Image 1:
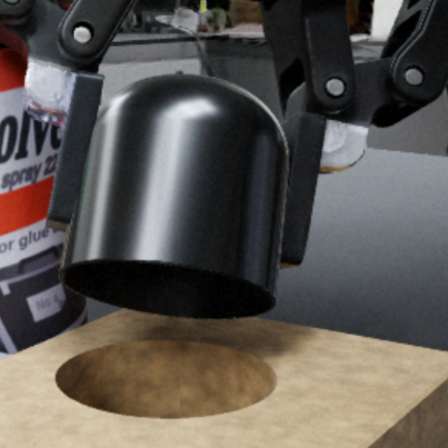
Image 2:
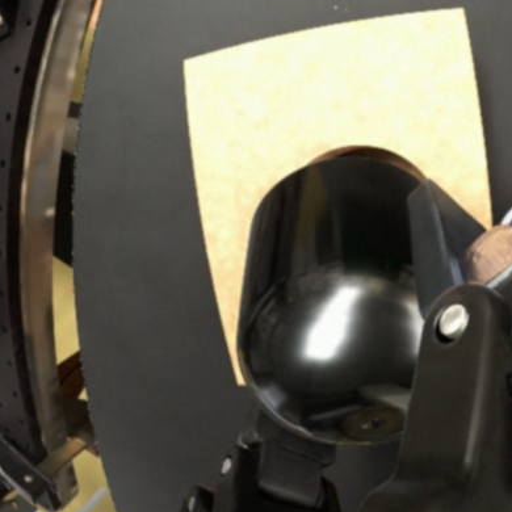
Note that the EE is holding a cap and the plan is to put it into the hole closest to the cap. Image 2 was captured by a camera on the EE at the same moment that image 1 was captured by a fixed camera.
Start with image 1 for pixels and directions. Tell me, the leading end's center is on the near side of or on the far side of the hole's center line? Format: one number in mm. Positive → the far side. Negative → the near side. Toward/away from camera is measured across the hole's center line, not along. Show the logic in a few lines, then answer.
Image 1: leading end at (165,292), hole at (164,375)
Image 2: leading end at (347,244), hole at (359,231)
Let g be the gap along the axis, d the offset away from image 1's camera, and s the offset to the right in image 1
s ≈ 0.0 mm
In image 1 it looks 20.1 mm out along the axis: 0.94 g + 0.35 d = 20.1
In image 2 it looks -0.5 mm across the axis (right is positive): 0.97 d - 0.24 s = -0.5
Solving: g = 21.6 mm, d = -0.5 mm
Final answer: -0.5
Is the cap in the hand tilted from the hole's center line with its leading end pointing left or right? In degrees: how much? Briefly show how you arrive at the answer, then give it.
Leading end at (165,292)
50 mm back along its center line: (191,103)
If it were straight, that would be at (165,82)
The difference has a component of 26.9 px right
At about 4.18 px/mm, that's 26.9 / 4.18 = 6.4 mm
Its rear end leans asin(6.4 / 50) = 7° that way, so its leading end points left
Final answer: Left, 7 deg
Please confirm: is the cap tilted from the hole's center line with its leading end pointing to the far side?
No
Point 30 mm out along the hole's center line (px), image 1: (165,259)
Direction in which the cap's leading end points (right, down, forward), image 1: [-0.16, 0.97, -0.19]
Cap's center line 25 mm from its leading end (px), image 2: (356,313)
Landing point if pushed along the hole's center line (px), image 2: (358,230)
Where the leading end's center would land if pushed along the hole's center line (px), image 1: (164,376)
